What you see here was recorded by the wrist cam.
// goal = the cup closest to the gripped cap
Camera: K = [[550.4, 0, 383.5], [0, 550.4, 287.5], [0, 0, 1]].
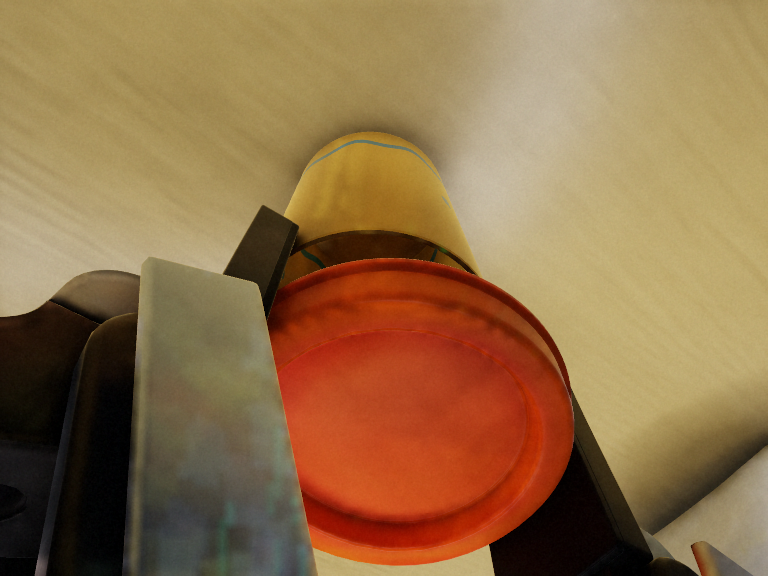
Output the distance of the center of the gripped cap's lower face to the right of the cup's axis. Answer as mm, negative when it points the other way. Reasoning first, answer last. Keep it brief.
Leading end at (392, 414), cup at (372, 345)
Gap along the axis ≈ 16.2 mm
Pushed straight on, it lands at (383, 344)
Its miss has a component of 11.5 px to the right
Scale that way ≈ 5.76 px/mm
Offset = 11.5 / 5.76 = 2.0 mm
=> +2.0
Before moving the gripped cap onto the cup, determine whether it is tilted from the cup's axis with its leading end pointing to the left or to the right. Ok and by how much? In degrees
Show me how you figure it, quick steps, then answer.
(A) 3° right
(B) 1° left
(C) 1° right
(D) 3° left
Leading end at (392, 414)
10 mm back along its center line: (395, 467)
If it were straight, that would be at (399, 470)
The difference has a component of 4.2 px to the left
At about 7.45 px/mm, that's 4.2 / 7.45 = 0.6 mm
Its tail end leans asin(0.6 / 10) = 3° that way, so its leading end points to the right
=> A
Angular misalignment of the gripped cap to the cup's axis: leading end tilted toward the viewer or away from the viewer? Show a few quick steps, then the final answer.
If it were straight, the gripped cap would be seen about 48° from end-on
It's seen about 43° from end-on
Its tail end leans 48 - 43 = 5° toward the viewer, so its leading end points away from the viewer
=> Away
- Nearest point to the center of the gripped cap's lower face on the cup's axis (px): (379, 415)
